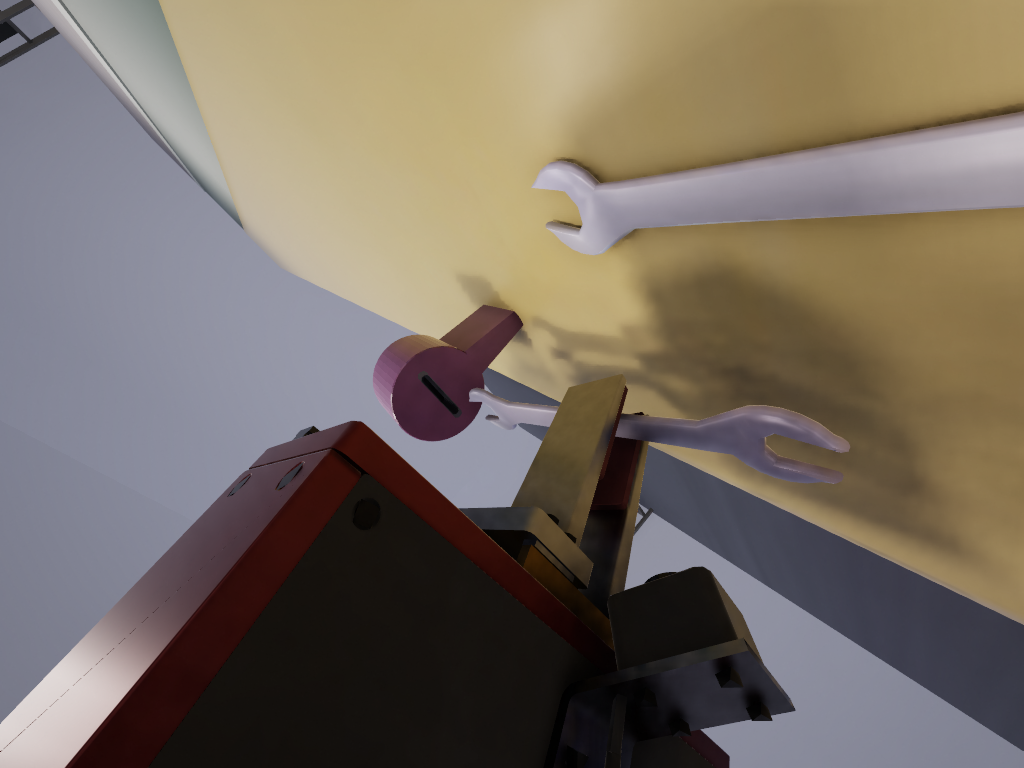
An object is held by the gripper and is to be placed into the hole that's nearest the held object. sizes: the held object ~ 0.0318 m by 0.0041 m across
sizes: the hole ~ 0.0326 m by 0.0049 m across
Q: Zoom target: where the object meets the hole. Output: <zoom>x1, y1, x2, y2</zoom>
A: <zoom>370, 300, 610, 540</zoom>
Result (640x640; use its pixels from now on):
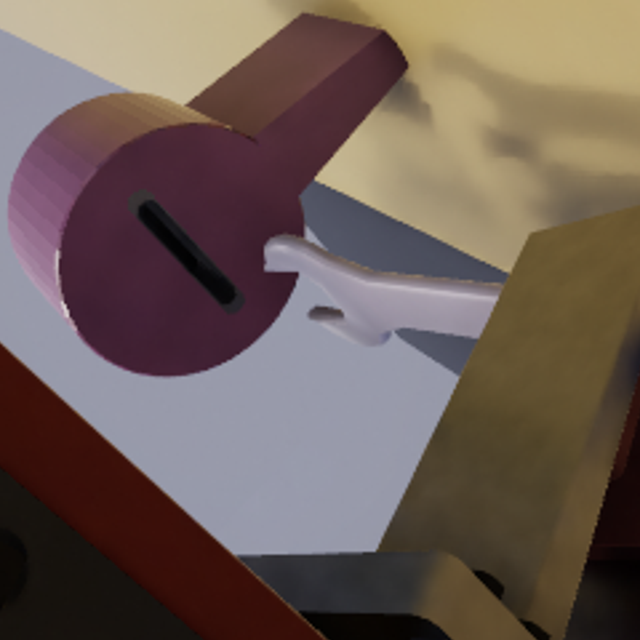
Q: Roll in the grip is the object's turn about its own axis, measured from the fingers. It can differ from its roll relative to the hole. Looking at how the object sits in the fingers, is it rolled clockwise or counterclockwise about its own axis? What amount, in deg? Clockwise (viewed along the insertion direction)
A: 0°
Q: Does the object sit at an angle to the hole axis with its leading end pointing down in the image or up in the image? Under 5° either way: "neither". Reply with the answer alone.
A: Down
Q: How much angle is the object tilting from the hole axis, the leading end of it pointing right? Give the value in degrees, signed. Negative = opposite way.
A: -4
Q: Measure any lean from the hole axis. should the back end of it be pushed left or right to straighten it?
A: left
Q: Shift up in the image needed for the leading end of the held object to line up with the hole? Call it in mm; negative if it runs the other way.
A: 6.0
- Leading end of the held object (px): [288, 287]
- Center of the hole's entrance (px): [189, 254]
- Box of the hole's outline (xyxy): [139, 199, 234, 304]
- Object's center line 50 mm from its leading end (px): [427, 305]
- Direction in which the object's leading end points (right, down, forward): [-0.57, -0.02, 0.82]
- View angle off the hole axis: 28°
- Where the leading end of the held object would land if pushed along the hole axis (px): [258, 266]
